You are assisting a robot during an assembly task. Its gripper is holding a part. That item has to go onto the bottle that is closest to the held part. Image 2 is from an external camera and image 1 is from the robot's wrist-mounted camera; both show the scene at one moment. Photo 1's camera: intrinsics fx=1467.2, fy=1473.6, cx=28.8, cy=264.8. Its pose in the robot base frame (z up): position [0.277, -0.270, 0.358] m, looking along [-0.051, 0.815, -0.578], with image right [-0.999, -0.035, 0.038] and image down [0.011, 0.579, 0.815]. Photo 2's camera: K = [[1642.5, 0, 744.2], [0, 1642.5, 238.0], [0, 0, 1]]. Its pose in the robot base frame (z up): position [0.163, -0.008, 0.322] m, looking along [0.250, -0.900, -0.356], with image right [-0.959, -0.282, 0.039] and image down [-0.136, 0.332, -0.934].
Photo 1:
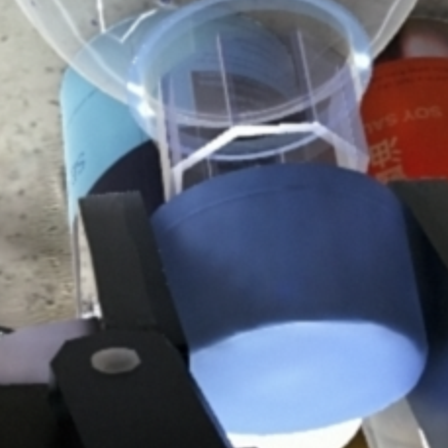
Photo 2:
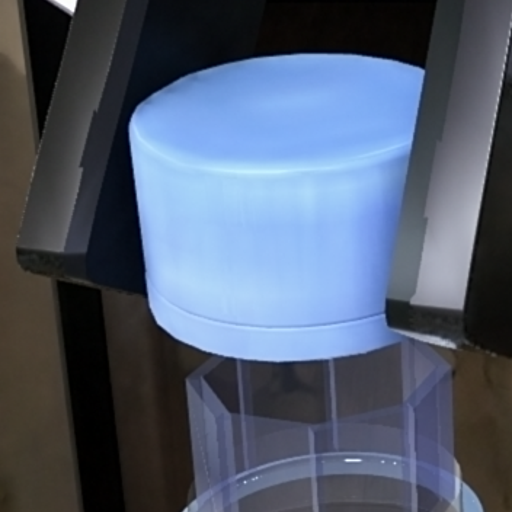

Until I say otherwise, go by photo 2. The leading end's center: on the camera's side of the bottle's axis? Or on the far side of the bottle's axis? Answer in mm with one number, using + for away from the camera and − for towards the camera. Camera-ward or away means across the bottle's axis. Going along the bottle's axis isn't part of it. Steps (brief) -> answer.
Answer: Photo 2: leading end at (315, 284), bottle at (320, 372)
Photo 1: leading end at (268, 236), bottle at (266, 188)
Let g be the gap along the axis, d the offset away from photo 2's camera, and s the offset to the right in photo 2
s ≈ 0.0 mm
In photo 2 it looks 8.4 mm out along the axis: 0.9 g + 0.43 d = 8.4
In photo 1 it looks 5.4 mm out along the axis: 0.8 g - 0.58 d - 0.17 s = 5.4
Solving: g = 8.3 mm, d = 2.1 mm
Answer: 2.1
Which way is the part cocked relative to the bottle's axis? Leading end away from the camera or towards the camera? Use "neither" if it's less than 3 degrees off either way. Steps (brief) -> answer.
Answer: If it were straight, the part would be seen about 68° from end-on
It's seen about 63° from end-on
Its tail end leans 68 - 63 = 5° towards the camera, so its leading end points away from the camera
Answer: Away
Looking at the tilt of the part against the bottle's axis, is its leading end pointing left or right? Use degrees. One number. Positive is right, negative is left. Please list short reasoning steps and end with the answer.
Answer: Leading end at (315, 284)
10 mm back along its center line: (306, 189)
If it were straight, that would be at (309, 186)
The difference has a component of 3.5 px left
At about 11.05 px/mm, that's 3.5 / 11.05 = 0.3 mm
Its tail end leans asin(0.3 / 10) = 2° that way, so its leading end points right
Answer: 2
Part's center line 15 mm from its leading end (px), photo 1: (287, 354)
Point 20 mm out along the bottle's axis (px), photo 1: (290, 331)
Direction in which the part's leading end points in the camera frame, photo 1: [-0.05, -0.86, 0.51]
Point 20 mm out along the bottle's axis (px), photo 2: (309, 176)
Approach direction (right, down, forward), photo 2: [-0.04, 0.93, 0.36]
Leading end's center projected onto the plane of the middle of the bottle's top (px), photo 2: (319, 362)
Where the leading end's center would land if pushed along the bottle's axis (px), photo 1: (259, 179)
